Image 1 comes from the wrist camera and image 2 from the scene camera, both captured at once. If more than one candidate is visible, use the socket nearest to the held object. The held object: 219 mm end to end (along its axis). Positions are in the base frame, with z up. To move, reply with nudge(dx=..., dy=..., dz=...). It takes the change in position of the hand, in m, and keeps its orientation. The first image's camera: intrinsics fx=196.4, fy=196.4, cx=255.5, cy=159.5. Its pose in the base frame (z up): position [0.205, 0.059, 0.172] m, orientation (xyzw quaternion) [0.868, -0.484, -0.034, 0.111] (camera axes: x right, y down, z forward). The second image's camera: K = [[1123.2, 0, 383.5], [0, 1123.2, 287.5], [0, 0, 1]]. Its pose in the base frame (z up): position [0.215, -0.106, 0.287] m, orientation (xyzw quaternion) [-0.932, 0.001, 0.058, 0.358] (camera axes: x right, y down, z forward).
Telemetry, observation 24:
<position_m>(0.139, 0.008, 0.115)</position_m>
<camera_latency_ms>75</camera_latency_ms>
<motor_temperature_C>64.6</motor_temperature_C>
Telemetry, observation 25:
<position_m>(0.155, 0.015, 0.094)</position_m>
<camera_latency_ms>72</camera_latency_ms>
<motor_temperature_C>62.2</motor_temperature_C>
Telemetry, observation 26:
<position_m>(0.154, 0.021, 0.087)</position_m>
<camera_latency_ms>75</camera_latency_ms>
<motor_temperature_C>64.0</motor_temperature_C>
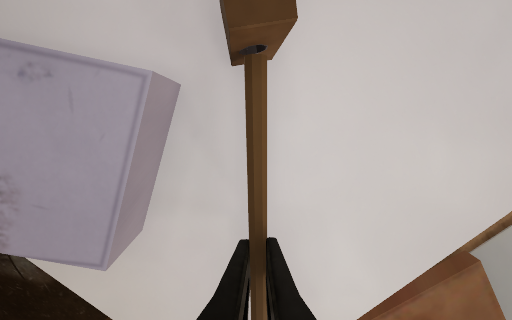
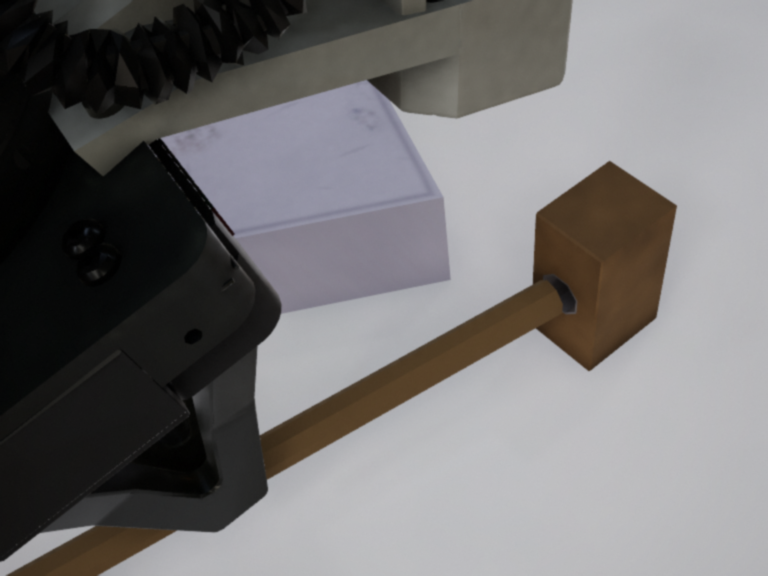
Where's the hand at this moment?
(0.154, 0.021, 0.087)

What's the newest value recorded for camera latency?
75 ms

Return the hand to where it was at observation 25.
nudge(dx=0.001, dy=-0.006, dz=0.007)
